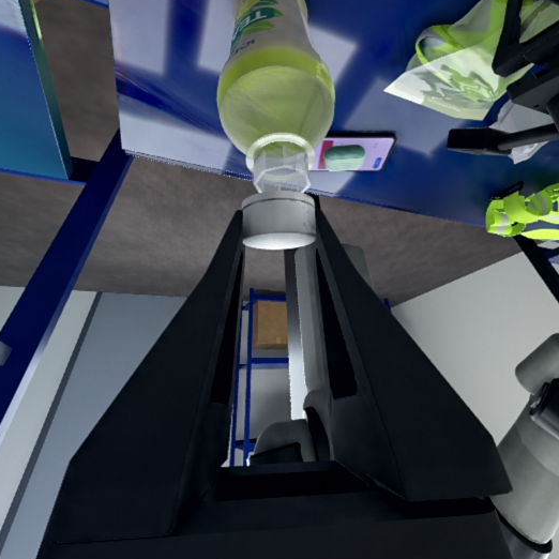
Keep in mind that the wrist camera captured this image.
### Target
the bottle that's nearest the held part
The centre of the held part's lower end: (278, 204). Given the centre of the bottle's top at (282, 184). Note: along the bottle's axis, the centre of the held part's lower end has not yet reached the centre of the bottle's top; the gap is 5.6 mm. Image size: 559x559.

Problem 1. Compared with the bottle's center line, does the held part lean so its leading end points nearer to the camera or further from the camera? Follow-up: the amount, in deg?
nearer, 14°
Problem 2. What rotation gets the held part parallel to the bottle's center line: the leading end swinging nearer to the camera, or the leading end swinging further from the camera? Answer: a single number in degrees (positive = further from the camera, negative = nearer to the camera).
14
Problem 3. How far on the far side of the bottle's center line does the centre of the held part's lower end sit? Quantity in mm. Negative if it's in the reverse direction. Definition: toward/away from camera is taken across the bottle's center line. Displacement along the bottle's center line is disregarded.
6.9
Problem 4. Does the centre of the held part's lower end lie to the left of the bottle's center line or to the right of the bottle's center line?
left
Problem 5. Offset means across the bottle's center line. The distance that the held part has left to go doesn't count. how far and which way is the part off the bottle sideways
2.1 mm left
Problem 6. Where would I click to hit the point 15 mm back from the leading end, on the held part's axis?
(279, 239)
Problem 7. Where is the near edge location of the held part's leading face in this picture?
(277, 190)
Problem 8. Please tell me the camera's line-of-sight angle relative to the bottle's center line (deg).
52°
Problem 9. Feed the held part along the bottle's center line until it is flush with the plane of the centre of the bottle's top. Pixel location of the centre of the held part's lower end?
(277, 194)
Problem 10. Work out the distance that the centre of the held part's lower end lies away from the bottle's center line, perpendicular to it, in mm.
7.2 mm
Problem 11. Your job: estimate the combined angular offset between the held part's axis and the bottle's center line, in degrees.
14°
